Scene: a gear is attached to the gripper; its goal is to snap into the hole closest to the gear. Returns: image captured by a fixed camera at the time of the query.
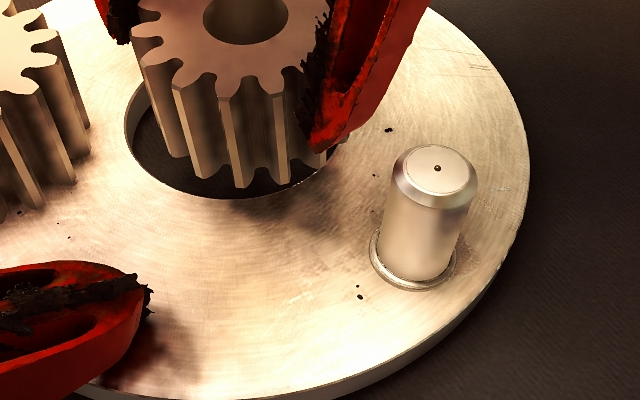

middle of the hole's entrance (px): [236, 114]
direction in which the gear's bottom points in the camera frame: [0.00, 0.57, 0.82]
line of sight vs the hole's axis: 46°
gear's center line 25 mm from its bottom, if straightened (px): [253, 12]
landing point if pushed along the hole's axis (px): [258, 137]
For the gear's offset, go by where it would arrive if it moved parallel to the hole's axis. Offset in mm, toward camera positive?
8 mm
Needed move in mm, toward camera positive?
-8 mm
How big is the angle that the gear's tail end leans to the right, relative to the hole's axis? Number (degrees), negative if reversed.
-3
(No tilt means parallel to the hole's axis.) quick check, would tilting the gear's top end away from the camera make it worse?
no
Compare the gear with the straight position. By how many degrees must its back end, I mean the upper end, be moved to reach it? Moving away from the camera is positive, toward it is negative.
+3°
